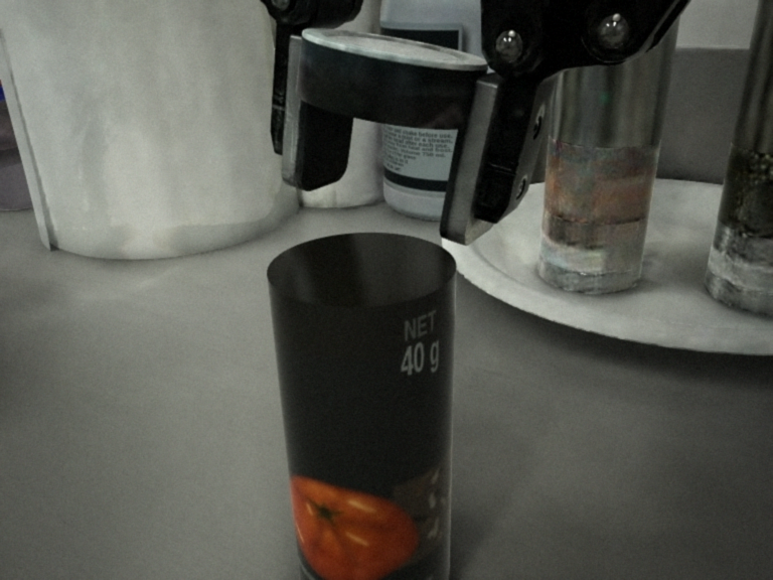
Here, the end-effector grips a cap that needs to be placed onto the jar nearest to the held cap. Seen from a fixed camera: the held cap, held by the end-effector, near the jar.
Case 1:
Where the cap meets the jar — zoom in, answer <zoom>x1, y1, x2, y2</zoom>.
<zoom>160, 0, 580, 420</zoom>
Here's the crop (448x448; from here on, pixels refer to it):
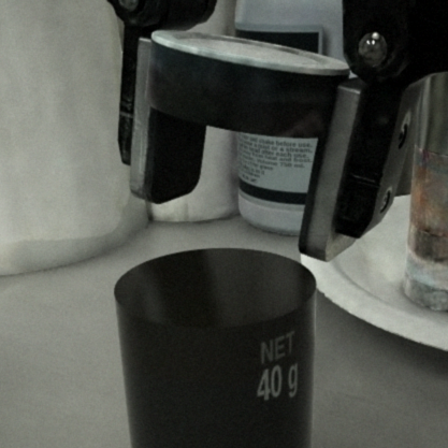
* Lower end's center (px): (242, 112)
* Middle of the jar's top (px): (215, 282)
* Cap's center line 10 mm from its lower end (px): (249, 63)
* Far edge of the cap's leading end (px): (239, 97)
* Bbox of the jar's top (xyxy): [114, 247, 316, 327]
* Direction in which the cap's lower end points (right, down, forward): [-0.16, 0.89, 0.42]
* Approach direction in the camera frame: [0.02, 0.90, 0.43]
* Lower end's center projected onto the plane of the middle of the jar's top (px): (244, 246)
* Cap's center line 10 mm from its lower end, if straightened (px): (240, 62)
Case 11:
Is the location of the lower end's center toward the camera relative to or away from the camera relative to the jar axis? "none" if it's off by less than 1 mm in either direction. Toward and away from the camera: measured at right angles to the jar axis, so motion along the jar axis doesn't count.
Away
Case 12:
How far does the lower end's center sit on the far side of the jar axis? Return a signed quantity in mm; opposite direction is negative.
20.5
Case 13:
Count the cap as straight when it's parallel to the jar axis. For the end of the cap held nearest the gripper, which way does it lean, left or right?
right
